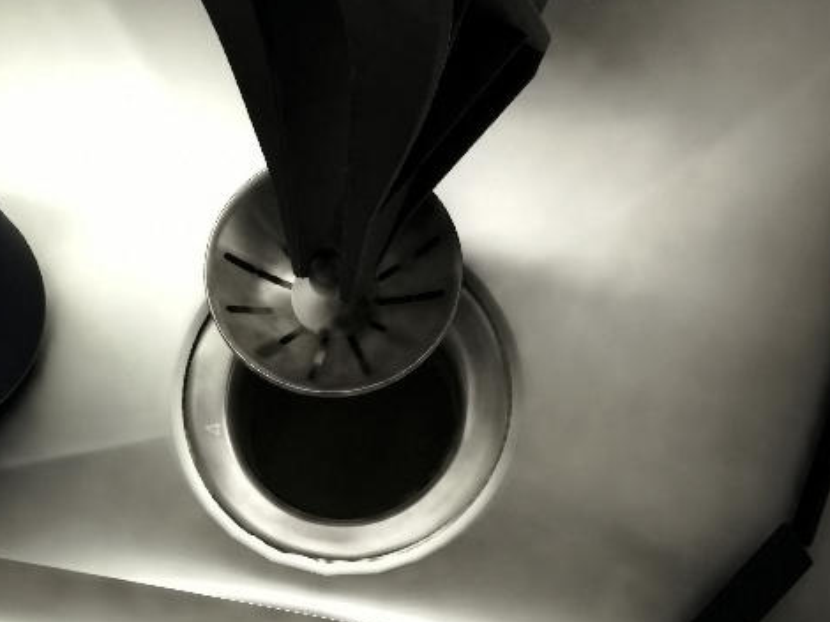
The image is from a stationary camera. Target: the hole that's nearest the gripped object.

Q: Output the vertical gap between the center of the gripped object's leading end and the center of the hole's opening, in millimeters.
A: 5.8 mm

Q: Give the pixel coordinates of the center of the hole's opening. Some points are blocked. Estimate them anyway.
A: (344, 397)

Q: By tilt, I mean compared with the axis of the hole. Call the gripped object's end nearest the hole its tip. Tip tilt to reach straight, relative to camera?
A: 3° away from the camera.

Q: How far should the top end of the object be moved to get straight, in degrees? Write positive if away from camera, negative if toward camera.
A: -3°

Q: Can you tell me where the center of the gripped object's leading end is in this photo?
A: (336, 299)

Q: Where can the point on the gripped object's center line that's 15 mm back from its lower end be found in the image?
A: (333, 271)

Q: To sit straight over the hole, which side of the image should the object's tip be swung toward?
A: Right

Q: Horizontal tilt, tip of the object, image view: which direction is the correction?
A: Right

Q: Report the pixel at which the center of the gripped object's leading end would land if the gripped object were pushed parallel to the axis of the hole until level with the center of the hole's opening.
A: (337, 308)

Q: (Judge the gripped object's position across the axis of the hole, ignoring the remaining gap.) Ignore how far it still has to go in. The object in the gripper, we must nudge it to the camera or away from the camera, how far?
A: To the camera, 31.8 mm.

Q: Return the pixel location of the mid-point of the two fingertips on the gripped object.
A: (328, 290)

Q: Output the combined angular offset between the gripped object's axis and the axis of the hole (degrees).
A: 5°
